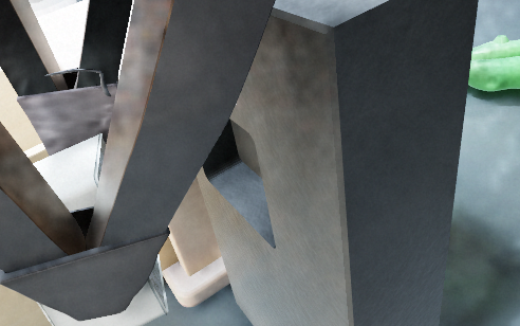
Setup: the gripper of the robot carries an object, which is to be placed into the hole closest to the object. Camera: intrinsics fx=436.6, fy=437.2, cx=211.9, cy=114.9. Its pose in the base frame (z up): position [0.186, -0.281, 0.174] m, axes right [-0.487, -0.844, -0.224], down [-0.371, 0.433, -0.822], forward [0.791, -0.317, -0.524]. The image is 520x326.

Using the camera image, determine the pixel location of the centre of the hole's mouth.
[224, 161]

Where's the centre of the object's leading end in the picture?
[132, 213]

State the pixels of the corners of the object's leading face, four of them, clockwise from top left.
[101, 128], [156, 236], [170, 319], [95, 178]

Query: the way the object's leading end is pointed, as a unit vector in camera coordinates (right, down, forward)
[0.91, -0.41, 0.10]

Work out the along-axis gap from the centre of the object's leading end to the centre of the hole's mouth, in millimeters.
27 mm

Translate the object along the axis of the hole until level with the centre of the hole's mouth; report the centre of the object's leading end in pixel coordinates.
[224, 161]

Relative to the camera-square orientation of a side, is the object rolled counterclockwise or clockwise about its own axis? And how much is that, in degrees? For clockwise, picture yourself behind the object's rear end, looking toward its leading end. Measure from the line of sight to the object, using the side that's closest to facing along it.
clockwise, 24.4°

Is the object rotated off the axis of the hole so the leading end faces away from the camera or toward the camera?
toward

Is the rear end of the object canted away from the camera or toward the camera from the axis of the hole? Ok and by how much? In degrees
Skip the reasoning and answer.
away, 12.4°

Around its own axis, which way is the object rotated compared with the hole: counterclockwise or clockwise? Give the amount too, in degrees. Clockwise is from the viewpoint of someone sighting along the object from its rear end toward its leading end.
counterclockwise, 17.0°

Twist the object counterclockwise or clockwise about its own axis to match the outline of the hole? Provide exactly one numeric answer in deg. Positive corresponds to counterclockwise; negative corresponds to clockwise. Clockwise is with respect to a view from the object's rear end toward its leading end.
-17.0

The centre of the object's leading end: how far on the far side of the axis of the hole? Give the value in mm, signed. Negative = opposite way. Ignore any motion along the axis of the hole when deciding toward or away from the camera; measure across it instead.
0

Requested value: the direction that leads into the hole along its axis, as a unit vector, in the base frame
[0.00, -1.00, 0.00]

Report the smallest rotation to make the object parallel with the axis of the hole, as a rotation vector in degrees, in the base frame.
[5, 0, 12]

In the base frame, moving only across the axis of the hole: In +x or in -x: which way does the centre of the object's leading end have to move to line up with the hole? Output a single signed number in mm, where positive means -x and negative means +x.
0

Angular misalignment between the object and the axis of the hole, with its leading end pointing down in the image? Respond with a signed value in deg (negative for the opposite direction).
4.1

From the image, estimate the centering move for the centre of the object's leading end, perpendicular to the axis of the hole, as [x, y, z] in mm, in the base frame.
[-0.1, 0.0, 0.1]
